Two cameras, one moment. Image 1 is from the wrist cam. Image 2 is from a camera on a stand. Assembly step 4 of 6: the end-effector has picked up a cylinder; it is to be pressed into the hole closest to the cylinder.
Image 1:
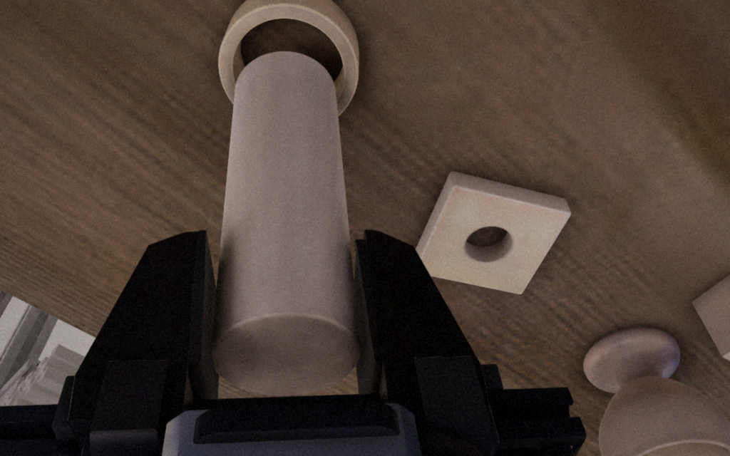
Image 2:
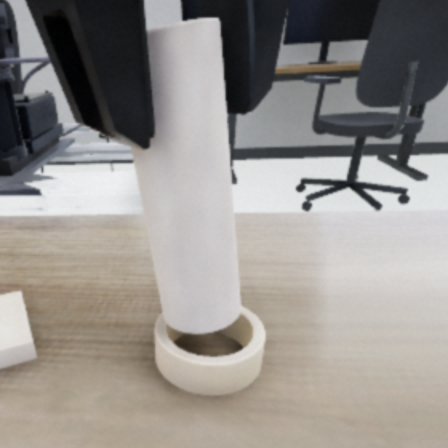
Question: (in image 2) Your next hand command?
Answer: Swing the cylinder's back end 8° right, pivoting on its leading end. Move the cylinder 3.0 mm right and 3.8 mm towards the camera. Then push it straight in.
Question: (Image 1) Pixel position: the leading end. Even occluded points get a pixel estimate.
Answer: [285, 95]
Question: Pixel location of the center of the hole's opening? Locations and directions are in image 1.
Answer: [288, 73]
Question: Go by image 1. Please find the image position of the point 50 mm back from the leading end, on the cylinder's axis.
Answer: [286, 215]
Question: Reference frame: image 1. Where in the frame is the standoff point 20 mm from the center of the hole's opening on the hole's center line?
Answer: [282, 107]
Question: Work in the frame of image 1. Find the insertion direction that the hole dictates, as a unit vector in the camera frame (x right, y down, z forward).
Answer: [-0.01, -0.63, 0.77]
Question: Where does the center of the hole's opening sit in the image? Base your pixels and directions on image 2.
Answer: [208, 326]
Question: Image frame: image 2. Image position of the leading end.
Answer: [201, 310]
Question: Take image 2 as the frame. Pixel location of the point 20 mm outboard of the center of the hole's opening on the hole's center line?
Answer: [211, 280]
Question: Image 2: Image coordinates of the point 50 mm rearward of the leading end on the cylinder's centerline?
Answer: [183, 179]
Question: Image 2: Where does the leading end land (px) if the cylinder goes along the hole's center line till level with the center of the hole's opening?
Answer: [201, 319]
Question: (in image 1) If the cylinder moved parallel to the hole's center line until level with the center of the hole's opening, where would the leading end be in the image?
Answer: [287, 88]
